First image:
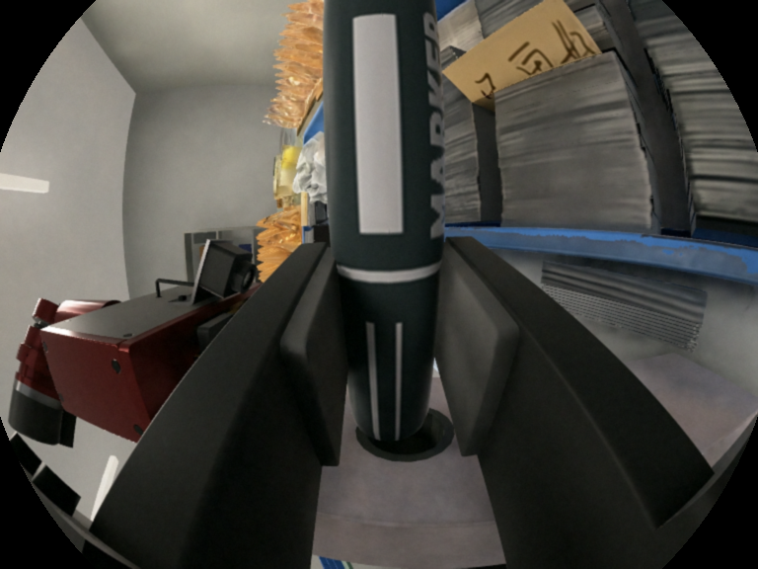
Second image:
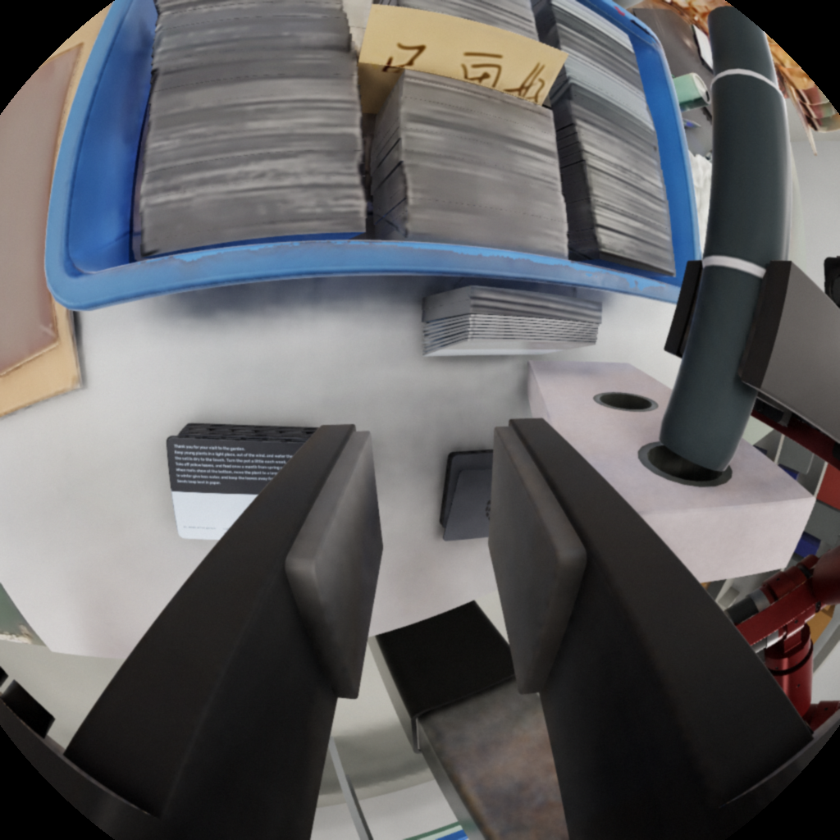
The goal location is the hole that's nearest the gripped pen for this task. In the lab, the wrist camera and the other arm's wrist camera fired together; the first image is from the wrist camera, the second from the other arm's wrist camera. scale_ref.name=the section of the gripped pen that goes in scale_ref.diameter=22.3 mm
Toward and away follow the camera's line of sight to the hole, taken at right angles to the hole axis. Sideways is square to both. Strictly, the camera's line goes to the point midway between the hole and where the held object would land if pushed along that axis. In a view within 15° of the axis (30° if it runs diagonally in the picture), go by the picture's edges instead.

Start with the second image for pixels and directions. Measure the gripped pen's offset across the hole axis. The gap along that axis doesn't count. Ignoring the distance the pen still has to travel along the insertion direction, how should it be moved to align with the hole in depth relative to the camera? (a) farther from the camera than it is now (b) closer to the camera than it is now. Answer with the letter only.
a
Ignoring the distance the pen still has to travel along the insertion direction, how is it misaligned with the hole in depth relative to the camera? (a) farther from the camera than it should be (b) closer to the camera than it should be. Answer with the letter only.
b
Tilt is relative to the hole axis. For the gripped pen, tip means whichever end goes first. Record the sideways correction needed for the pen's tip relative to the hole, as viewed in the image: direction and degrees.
Right, 11°
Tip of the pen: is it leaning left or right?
Left.
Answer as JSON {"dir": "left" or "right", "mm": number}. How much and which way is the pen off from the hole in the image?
{"dir": "right", "mm": 1.4}
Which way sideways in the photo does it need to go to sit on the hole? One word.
left
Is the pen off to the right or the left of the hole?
It's off to the right.
